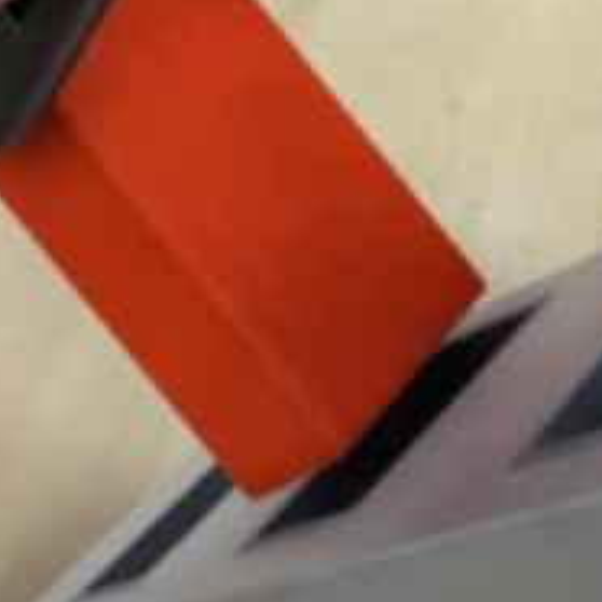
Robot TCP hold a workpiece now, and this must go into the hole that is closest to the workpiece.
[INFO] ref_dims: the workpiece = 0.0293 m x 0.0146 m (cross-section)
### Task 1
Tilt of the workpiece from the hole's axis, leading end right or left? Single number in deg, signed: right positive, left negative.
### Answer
2
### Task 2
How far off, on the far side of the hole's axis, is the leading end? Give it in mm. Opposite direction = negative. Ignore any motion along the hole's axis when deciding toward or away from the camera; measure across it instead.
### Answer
0
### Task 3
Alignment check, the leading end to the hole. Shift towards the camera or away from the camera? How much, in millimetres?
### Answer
0 mm
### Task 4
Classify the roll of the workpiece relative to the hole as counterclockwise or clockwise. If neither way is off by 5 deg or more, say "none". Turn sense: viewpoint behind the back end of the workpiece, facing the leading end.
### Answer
Counterclockwise
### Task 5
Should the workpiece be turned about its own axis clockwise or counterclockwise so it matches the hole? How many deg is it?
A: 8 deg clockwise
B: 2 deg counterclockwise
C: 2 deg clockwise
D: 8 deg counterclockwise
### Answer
A
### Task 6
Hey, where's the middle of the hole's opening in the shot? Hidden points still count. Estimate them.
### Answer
(398, 420)
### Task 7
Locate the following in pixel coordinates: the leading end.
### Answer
(375, 393)
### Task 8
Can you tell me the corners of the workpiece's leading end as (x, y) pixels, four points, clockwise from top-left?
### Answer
(399, 339), (493, 285), (345, 459), (248, 508)
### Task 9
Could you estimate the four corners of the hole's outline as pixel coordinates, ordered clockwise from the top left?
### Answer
(435, 350), (541, 303), (352, 508), (251, 541)
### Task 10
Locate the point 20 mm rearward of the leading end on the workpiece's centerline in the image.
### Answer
(241, 229)
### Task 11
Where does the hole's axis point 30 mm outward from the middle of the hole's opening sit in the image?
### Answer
(205, 168)
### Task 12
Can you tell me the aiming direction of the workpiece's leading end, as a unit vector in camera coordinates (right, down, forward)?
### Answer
[0.63, 0.77, 0.04]
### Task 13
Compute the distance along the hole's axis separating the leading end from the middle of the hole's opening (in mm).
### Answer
3
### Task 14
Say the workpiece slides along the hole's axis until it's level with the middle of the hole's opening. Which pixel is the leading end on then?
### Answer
(397, 421)
